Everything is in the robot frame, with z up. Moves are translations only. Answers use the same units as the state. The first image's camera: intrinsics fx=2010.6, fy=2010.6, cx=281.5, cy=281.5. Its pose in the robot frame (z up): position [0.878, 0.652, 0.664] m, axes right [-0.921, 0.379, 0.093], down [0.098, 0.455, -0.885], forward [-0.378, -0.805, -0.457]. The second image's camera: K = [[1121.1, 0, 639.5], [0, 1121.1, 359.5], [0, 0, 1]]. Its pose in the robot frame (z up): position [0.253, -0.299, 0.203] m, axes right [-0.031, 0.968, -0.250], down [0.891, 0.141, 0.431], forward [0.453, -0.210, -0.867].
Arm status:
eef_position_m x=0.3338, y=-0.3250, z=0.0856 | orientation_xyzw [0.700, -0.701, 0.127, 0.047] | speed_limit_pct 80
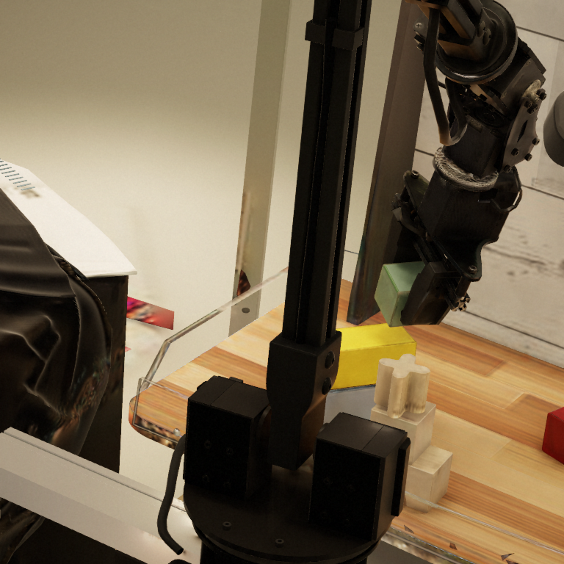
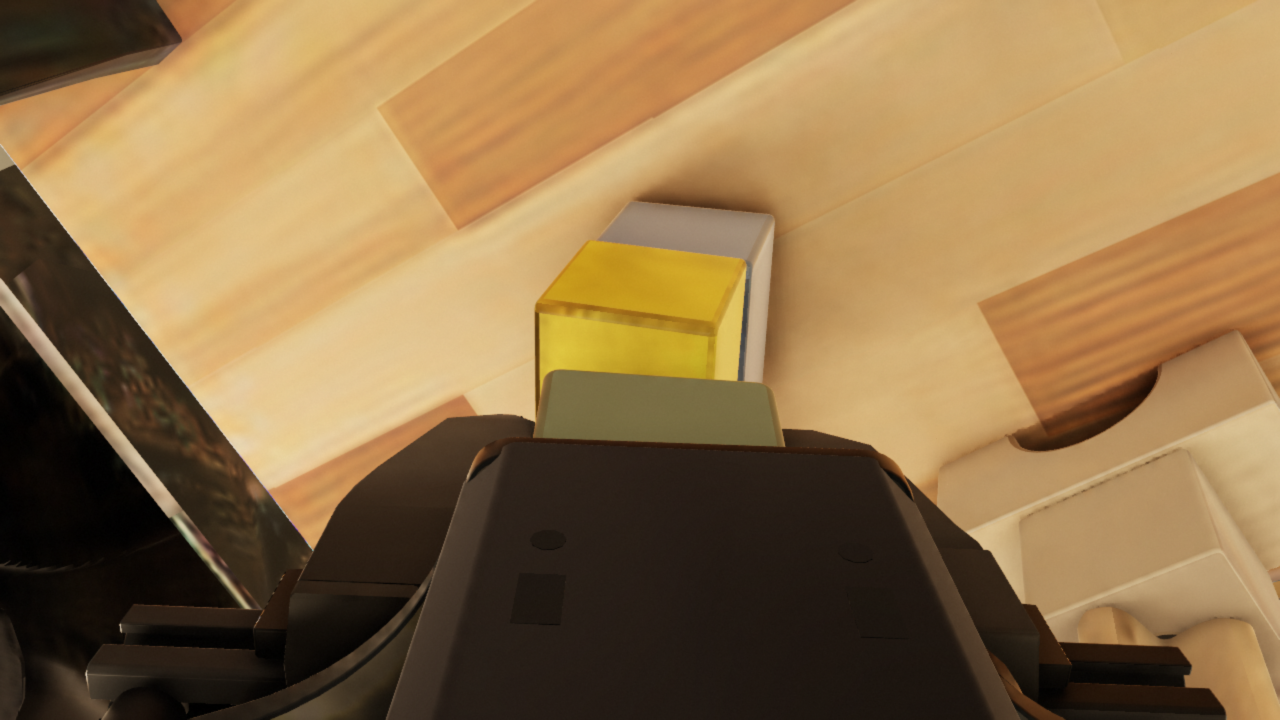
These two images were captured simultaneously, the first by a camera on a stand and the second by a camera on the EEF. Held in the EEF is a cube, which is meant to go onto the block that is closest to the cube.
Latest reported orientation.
[0.700, -0.701, 0.127, 0.047]
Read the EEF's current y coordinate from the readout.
-0.3250 m
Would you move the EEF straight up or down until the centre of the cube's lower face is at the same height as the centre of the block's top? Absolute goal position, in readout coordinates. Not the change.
x=0.3338, y=-0.3250, z=0.0644
